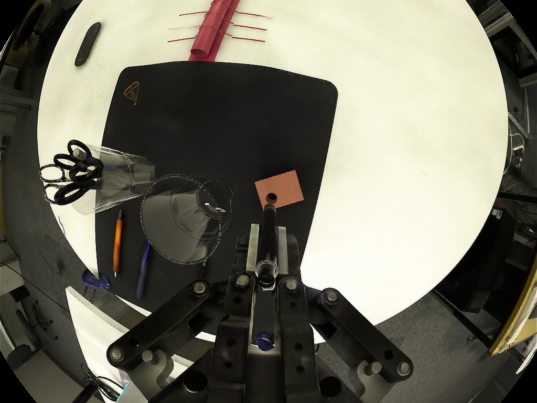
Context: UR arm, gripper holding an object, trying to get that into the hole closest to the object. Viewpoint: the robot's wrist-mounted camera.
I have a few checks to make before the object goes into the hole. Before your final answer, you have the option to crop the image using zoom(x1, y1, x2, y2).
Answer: zoom(230, 160, 330, 260)
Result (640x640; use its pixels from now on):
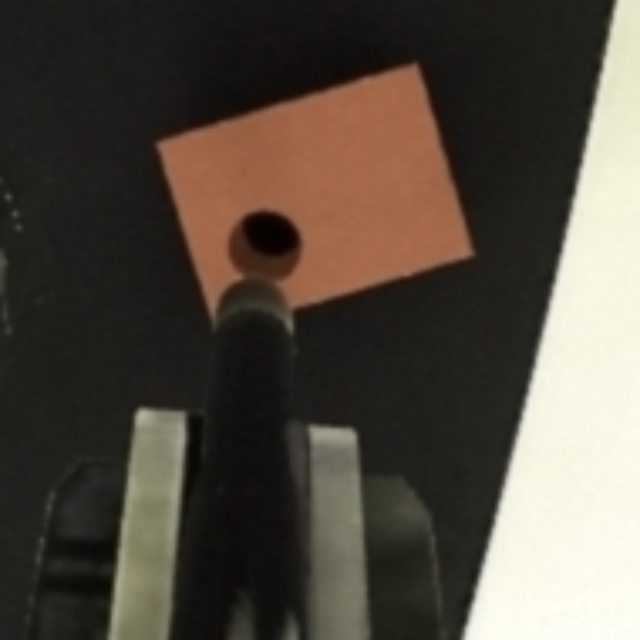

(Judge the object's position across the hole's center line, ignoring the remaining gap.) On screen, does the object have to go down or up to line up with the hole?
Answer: Up

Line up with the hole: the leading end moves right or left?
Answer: right

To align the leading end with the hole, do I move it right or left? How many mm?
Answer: 1 mm right

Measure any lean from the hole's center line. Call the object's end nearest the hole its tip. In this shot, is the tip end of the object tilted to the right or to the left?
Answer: It's tilted to the left.

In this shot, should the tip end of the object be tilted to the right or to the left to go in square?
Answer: It should be tilted to the right.

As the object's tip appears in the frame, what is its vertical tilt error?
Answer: Tip tilted up

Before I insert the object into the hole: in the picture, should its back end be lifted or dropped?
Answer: Lifted

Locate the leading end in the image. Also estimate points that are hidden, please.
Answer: (255, 284)

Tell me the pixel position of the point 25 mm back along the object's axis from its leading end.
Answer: (253, 325)

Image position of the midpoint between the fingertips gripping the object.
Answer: (242, 486)

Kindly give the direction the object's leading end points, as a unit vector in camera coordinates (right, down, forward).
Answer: [0.02, -0.21, 0.98]

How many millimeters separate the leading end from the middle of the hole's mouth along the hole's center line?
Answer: Can't tell exactly from nearly end-on: roughly 7 to 30 mm. A side view would settle it.

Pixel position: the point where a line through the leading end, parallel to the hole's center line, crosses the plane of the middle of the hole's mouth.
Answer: (259, 272)
